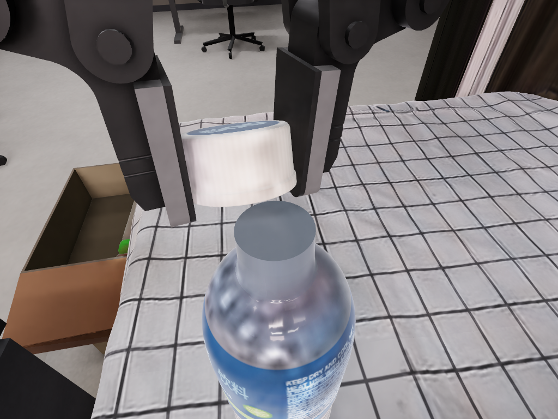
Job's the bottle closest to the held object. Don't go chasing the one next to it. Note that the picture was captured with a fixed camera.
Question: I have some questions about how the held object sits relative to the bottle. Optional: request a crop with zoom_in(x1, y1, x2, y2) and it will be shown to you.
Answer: zoom_in(130, 90, 330, 290)
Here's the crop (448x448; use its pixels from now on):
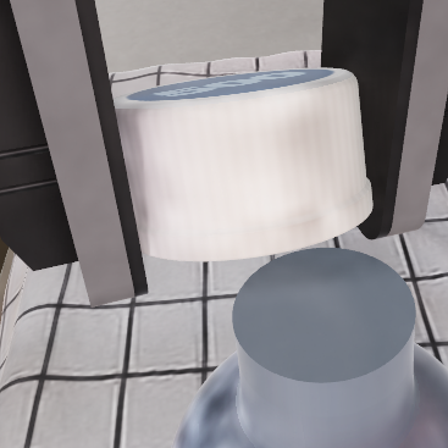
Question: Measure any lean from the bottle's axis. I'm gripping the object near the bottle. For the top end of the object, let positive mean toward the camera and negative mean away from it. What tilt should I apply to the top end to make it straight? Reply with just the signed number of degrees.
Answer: 23
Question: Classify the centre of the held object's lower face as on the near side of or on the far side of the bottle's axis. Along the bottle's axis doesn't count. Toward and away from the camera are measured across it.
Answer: far side
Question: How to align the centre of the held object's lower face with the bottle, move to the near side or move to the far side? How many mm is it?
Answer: near side, 5.6 mm
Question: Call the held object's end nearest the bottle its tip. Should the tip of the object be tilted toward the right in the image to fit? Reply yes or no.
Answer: no
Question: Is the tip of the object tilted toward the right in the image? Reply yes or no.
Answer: yes
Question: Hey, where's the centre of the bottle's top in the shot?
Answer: (323, 308)
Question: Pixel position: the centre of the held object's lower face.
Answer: (252, 218)
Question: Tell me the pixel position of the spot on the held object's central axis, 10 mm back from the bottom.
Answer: (240, 141)
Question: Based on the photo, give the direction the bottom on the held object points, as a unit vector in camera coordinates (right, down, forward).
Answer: [0.11, 0.93, 0.35]
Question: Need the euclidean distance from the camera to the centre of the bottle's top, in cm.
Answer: 9.5 cm
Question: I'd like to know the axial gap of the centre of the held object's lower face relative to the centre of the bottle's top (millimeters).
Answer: 12.3 mm
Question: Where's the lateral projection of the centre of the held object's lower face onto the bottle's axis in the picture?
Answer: (320, 241)
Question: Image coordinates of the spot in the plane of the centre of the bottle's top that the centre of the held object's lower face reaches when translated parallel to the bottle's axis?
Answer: (261, 285)
